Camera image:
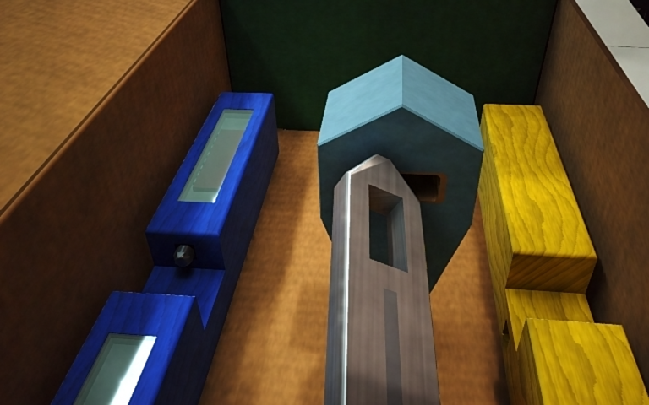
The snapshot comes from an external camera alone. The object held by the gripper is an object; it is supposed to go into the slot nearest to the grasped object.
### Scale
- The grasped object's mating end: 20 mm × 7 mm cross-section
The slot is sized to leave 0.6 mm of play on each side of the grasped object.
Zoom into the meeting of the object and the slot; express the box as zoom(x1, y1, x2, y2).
zoom(190, 15, 580, 405)
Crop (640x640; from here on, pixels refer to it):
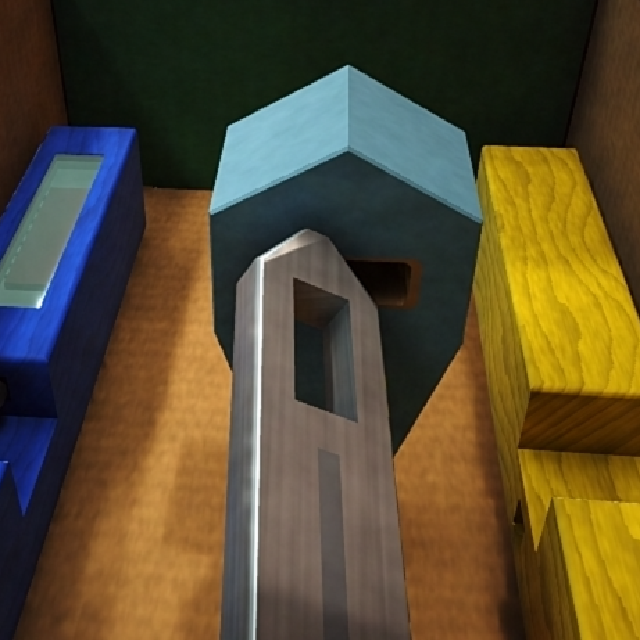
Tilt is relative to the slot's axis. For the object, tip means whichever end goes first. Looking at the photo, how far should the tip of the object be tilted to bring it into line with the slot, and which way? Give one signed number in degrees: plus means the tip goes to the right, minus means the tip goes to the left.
3°
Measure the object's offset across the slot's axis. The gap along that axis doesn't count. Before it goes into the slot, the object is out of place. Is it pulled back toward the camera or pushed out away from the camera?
Pulled back
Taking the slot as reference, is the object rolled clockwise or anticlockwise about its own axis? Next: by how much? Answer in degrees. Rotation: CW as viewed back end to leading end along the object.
Clockwise, 29°
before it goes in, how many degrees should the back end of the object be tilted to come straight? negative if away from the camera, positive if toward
+8°
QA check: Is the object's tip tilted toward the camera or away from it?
The tip is tilted 8° toward the camera.
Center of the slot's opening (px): [340, 281]
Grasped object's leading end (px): [306, 245]
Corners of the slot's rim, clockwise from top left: [271, 257], [412, 262], [407, 305], [271, 300]
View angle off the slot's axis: 36°
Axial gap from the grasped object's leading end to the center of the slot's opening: 0.0016 m
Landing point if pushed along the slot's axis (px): [307, 239]
